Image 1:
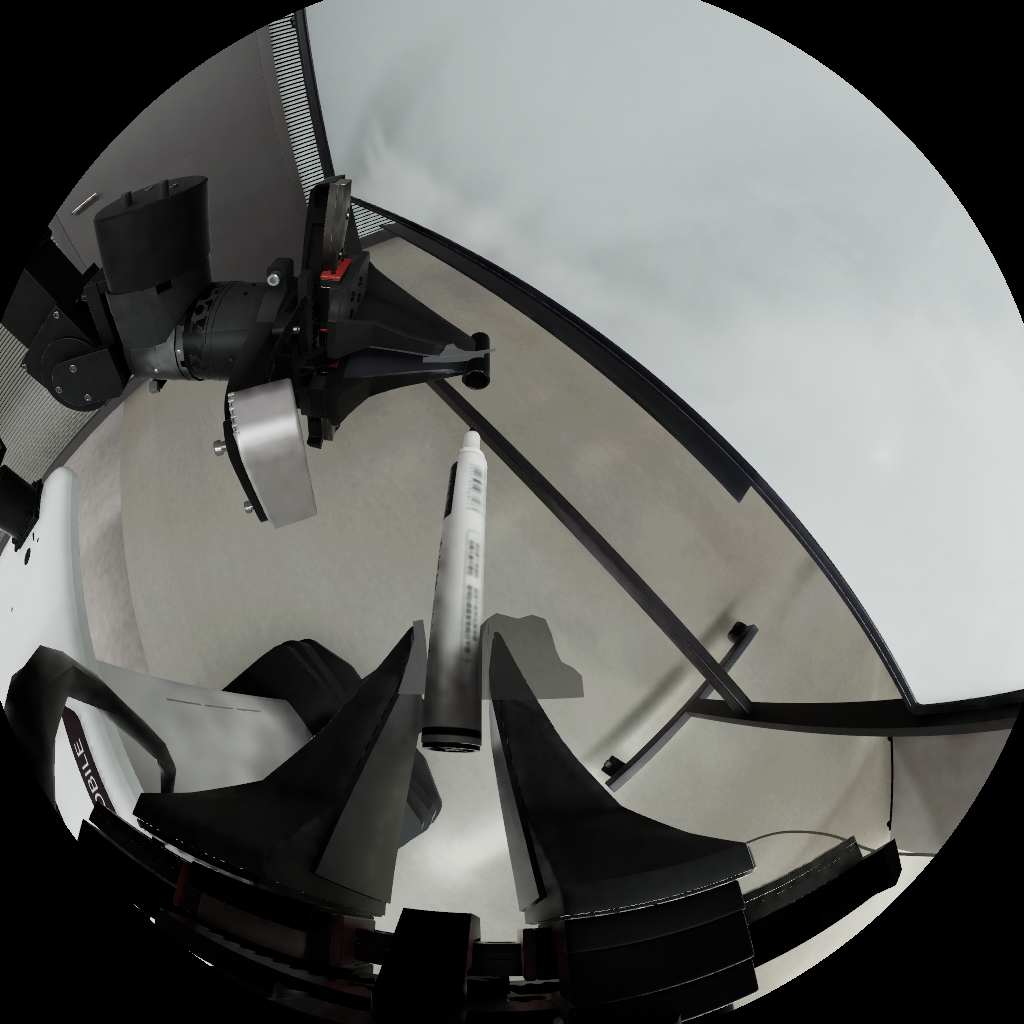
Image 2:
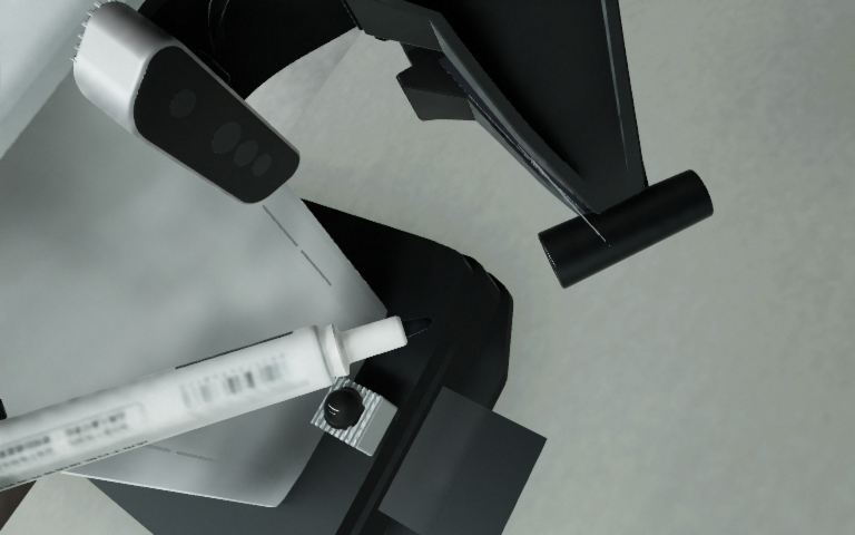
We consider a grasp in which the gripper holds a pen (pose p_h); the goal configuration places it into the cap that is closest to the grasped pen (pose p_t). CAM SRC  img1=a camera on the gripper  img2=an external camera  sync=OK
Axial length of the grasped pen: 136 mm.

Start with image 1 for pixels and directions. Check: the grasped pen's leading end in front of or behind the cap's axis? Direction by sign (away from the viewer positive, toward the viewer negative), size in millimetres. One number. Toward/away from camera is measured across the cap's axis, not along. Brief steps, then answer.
Image 1: leading end at [473, 427], cap at [476, 380]
Image 2: leading end at [432, 320], cap at [550, 261]
Let g be the gap along the axis, d the offset away from image 1's camera, and s the offset to the right in image 1
s ≈ 0.1 mm
In image 1 it looks 22.2 mm out along the axis: 0.68 g + 0.74 d = 22.2
In image 2 it looks 31.1 mm out along the axis: 1.0 g + 0.02 d - 0.01 s = 31.1
Solving: g = 31.1 mm, d = 1.4 mm
Answer: 1.4

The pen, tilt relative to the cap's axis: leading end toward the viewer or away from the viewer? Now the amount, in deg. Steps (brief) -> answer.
If it were straight, the pen would be seen about 50° from end-on
It's seen about 35° from end-on
Its rear end leans 50 - 35 = 15° toward the viewer, so its leading end points away from the viewer
Answer: 15° away

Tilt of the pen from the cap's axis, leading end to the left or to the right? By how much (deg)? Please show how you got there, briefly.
Leading end at [473, 427]
50 mm back along its center line: [465, 504]
If it were straight, that would be at [467, 523]
The difference has a component of 2.7 px to the left
At about 2.57 px/mm, that's 2.7 / 2.57 = 1.1 mm
Its rear end leans asin(1.1 / 50) = 1° that way, so its leading end points to the right
Answer: 1° right

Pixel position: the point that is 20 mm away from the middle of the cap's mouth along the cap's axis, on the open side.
[474, 408]

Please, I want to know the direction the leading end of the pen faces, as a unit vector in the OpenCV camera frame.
[-0.02, -0.74, 0.67]

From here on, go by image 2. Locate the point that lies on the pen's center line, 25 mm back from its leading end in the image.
[331, 352]

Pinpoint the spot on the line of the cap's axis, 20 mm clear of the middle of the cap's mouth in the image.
[472, 298]

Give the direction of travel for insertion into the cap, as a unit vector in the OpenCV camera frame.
[0.89, -0.43, -0.14]

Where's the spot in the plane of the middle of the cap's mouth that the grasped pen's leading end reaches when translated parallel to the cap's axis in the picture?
[551, 264]

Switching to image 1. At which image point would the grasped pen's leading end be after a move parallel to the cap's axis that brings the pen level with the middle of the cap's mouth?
[476, 382]

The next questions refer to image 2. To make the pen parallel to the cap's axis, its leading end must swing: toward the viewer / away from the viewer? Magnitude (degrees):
12° toward
